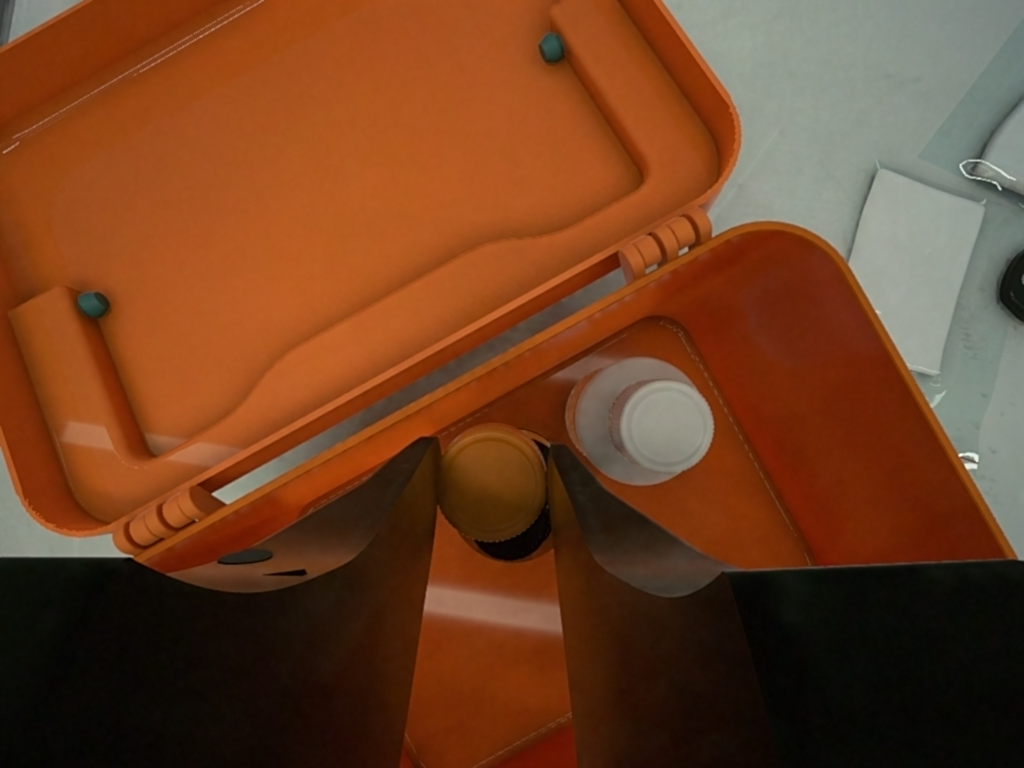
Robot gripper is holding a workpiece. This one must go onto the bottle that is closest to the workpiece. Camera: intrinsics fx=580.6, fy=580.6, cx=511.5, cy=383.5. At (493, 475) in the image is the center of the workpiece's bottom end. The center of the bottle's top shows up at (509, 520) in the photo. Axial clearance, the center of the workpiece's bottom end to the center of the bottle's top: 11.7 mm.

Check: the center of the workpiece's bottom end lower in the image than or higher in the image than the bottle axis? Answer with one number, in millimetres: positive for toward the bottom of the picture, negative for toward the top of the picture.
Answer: -14.5
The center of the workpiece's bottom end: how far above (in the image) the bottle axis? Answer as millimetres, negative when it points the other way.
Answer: 14.5
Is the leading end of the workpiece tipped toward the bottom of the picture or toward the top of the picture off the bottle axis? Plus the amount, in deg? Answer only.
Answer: Up, 0.6°
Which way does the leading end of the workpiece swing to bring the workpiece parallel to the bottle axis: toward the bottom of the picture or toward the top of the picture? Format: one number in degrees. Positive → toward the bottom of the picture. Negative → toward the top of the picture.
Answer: 0.6
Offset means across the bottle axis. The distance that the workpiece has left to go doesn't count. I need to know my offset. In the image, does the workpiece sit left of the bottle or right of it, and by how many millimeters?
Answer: Left of it, 4.0 mm
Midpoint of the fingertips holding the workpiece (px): (490, 432)
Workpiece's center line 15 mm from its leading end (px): (490, 484)
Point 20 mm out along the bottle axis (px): (506, 536)
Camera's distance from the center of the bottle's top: 17.5 cm
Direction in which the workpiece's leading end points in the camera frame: [0.01, 0.01, 1.00]
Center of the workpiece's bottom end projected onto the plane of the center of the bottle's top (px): (495, 470)
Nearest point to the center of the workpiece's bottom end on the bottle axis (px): (507, 529)
